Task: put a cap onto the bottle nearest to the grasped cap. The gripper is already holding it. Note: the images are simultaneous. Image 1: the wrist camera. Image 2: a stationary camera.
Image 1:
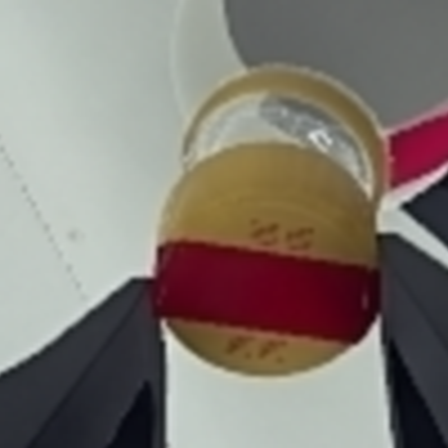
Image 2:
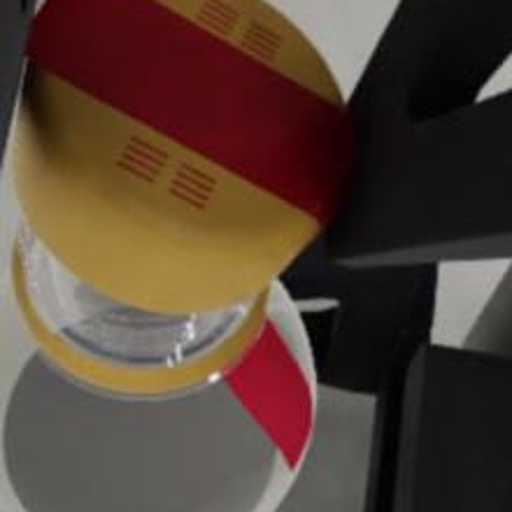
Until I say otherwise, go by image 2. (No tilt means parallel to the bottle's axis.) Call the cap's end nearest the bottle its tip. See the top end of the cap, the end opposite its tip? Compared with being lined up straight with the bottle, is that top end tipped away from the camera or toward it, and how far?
Toward the camera, 2 degrees.
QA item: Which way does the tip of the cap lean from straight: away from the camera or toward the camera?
The tip leans 2° away from the camera.
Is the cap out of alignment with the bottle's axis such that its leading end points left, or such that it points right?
Left
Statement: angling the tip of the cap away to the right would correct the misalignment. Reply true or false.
true
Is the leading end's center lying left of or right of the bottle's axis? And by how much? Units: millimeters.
2.2 mm right
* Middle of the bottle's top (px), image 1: x=261, y=218
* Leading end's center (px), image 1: x=267, y=238
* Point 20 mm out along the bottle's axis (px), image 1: x=226, y=300
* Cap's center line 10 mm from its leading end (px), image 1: x=268, y=280
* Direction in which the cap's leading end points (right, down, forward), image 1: [0.06, -0.56, 0.82]
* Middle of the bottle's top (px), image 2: x=144, y=205
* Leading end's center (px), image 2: x=167, y=175
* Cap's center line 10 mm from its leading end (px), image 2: x=196, y=116
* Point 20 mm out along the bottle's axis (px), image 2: x=147, y=71
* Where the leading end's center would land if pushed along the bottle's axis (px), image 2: x=165, y=205
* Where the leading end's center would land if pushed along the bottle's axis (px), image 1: x=276, y=217
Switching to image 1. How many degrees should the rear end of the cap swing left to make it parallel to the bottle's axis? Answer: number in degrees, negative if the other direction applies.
12
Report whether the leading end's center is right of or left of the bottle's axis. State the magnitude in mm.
1.8 mm right
